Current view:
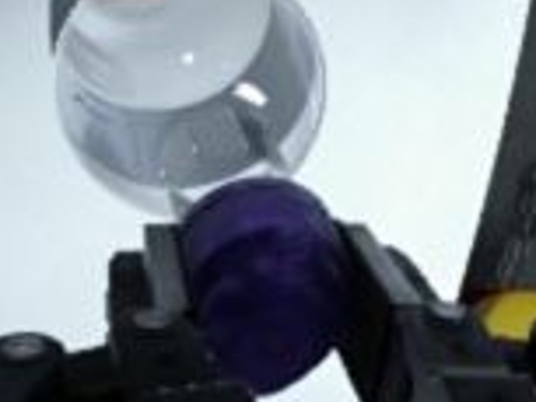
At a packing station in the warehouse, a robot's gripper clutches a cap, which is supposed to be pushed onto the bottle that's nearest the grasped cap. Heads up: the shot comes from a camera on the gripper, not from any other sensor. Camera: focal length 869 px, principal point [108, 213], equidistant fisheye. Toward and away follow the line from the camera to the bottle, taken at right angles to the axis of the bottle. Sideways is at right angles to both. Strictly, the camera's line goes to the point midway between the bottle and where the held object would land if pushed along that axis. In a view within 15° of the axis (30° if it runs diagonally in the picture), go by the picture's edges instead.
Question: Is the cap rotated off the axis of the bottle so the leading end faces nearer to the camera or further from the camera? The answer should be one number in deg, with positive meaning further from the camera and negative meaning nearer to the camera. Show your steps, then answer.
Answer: Leading end at [254, 247]
20 mm back along its center line: [271, 314]
If it were straight, that would be at [278, 314]
The difference has a component of 2.1 px nearer to the camera
At about 4.22 px/mm, that's 2.1 / 4.22 = 0.5 mm
Its tail end leans asin(0.5 / 20) = 1° that way, so its leading end points further from the camera
Final answer: 1
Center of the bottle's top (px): [234, 205]
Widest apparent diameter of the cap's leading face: 165 px
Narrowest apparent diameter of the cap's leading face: 135 px
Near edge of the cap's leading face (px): [230, 180]
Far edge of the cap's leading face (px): [275, 307]
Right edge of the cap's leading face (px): [334, 221]
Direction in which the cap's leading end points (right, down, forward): [-0.01, -0.55, 0.84]
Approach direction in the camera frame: [-0.07, -0.55, 0.83]
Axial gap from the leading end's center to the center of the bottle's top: 15.3 mm
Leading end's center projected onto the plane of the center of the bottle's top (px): [238, 204]
